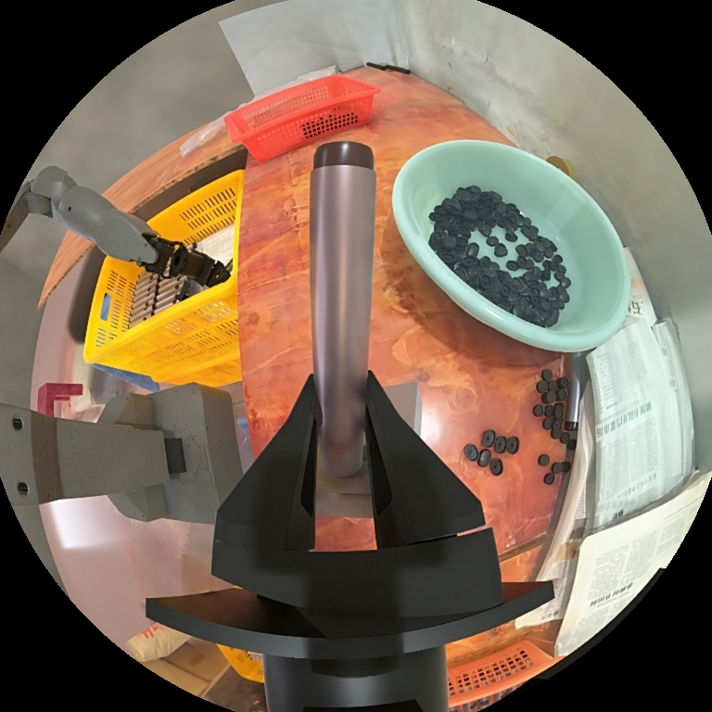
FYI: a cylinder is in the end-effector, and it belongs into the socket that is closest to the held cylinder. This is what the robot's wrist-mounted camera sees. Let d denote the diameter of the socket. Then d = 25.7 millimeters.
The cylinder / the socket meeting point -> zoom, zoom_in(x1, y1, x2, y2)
zoom_in(210, 310, 430, 530)
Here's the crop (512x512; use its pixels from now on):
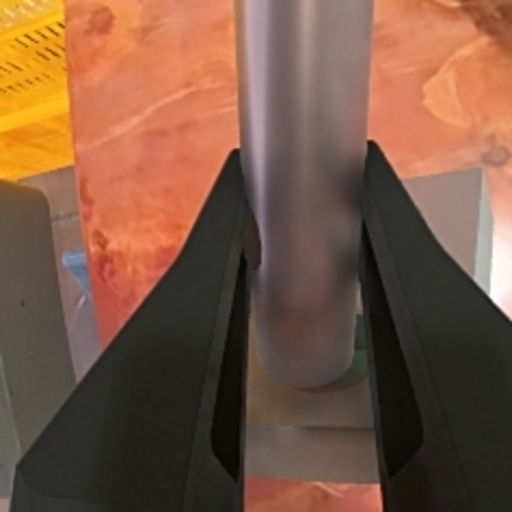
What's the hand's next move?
Swing the cylinder's back end 15° left and 13° away from the camera, pivoting on its leading end. Move the cylinder 7 mm right and 4 mm away from the camera. Then push it straight in.
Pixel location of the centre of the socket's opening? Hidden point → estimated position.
[334, 348]
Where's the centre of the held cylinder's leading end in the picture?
[305, 350]
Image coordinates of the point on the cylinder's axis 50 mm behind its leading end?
[303, 172]
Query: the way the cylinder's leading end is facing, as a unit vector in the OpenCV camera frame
[-0.03, 0.89, 0.45]
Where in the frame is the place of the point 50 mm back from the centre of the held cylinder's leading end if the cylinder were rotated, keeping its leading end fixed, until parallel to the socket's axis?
[225, 166]
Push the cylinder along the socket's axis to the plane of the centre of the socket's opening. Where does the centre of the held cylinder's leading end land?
[313, 367]
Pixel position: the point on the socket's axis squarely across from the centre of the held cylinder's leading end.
[326, 330]
